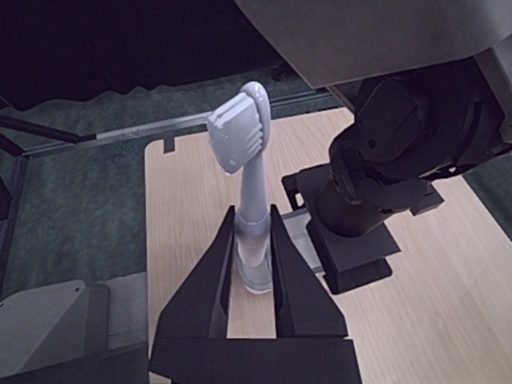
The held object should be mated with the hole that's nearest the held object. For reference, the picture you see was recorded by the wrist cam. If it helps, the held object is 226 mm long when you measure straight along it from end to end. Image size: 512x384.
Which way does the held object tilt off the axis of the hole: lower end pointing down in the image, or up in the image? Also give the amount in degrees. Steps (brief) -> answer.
Lower end at (252, 255)
50 mm back along its center line: (252, 246)
If it were straight, that would be at (251, 243)
The difference has a component of 2.6 px down in the image
At about 1.08 px/mm, that's 2.6 / 1.08 = 2.4 mm
Its upper end leans asin(2.4 / 50) = 3° that way, so its lower end points up in the image
Final answer: up, 3°
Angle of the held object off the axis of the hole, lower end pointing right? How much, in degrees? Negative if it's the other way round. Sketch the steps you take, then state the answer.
Lower end at (252, 255)
50 mm back along its center line: (252, 246)
If it were straight, that would be at (251, 243)
The difference has a component of 0.7 px right
At about 1.09 px/mm, that's 0.7 / 1.09 = 0.6 mm
Its upper end leans asin(0.6 / 50) = 1° that way, so its lower end points left
Final answer: -1
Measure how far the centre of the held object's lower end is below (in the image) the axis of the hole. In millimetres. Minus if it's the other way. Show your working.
Lower end at (252, 255), hole at (252, 256)
Gap along the axis ≈ 11.4 mm
Pushed straight in, it lands at (252, 257)
Its miss has a component of 1.6 px down in the image
Scale that way ≈ 0.88 px/mm
Offset = 1.6 / 0.88 = 1.8 mm
Final answer: 1.8
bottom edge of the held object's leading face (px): (252, 266)
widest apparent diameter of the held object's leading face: 22 px
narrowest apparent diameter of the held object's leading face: 22 px
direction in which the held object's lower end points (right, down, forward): [-0.01, 0.42, 0.91]
